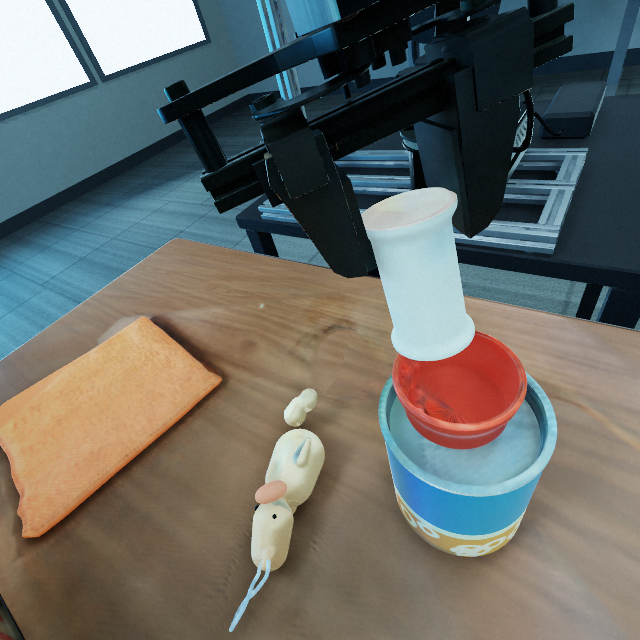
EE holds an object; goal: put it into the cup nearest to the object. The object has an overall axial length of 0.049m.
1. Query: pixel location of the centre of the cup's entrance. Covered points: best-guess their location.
(455,371)

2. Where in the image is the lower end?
(432,334)

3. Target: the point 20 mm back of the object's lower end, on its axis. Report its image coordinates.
(422,289)

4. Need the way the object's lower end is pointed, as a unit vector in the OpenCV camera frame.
[0.32, 0.79, 0.51]

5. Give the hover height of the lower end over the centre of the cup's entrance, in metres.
0.0147

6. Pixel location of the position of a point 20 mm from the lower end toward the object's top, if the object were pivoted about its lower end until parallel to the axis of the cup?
(431,293)

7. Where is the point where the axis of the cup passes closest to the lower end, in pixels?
(456,345)

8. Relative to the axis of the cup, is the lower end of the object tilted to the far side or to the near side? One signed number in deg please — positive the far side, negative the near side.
-7.9

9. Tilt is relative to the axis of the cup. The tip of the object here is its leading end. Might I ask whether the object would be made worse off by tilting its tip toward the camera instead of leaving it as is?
Yes

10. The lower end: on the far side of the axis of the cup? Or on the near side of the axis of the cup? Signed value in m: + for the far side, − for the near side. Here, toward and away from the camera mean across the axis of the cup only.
0.0051

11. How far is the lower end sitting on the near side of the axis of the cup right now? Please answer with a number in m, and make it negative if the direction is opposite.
-0.0051

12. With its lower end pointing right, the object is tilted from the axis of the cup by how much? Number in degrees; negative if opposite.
8.5

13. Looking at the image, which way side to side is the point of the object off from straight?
Right

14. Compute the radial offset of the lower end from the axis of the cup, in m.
0.0099
